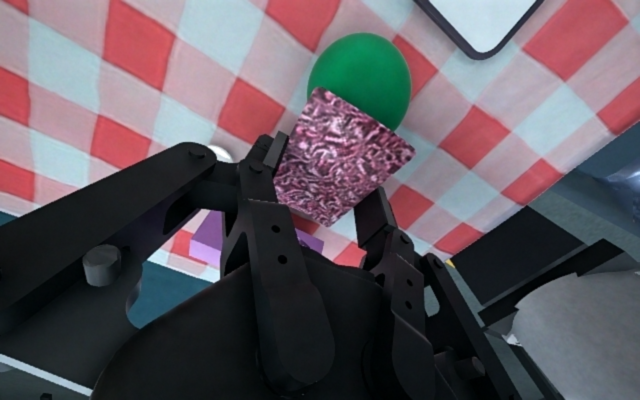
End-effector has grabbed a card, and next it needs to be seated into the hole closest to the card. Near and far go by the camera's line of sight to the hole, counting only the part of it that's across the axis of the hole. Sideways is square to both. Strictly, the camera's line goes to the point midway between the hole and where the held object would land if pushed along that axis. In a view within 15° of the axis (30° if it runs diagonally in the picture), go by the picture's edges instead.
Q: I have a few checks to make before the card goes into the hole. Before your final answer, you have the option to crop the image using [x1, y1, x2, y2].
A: [190, 60, 400, 270]
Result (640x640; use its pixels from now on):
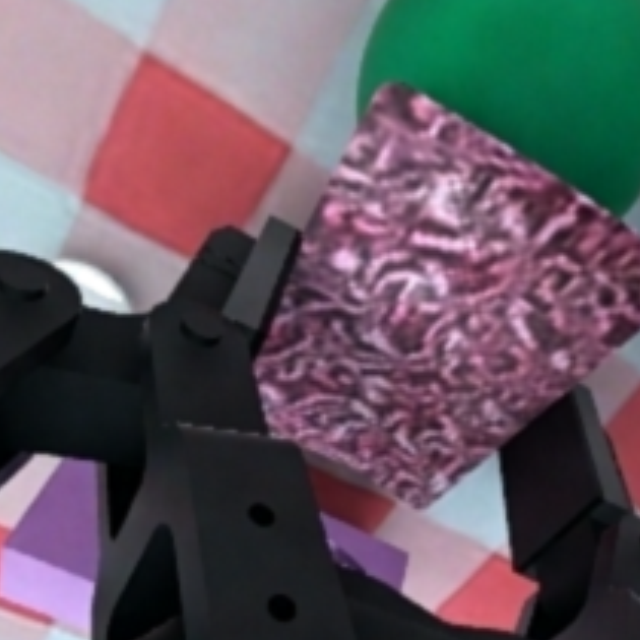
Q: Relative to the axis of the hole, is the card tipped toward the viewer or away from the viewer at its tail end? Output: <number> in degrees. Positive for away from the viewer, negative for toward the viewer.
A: 0
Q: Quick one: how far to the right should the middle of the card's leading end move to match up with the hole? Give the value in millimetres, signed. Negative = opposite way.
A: 0
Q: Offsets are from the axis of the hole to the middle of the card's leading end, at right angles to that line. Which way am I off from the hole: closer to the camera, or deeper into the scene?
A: Deeper into the scene.
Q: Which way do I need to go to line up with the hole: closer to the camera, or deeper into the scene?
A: Closer to the camera.
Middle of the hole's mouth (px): x=272, y=520
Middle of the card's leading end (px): x=321, y=458
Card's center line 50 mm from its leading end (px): x=427, y=331
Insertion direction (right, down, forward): [-0.46, 0.52, 0.72]
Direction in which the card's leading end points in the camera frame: [-0.47, 0.51, 0.72]
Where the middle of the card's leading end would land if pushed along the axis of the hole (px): x=280, y=511
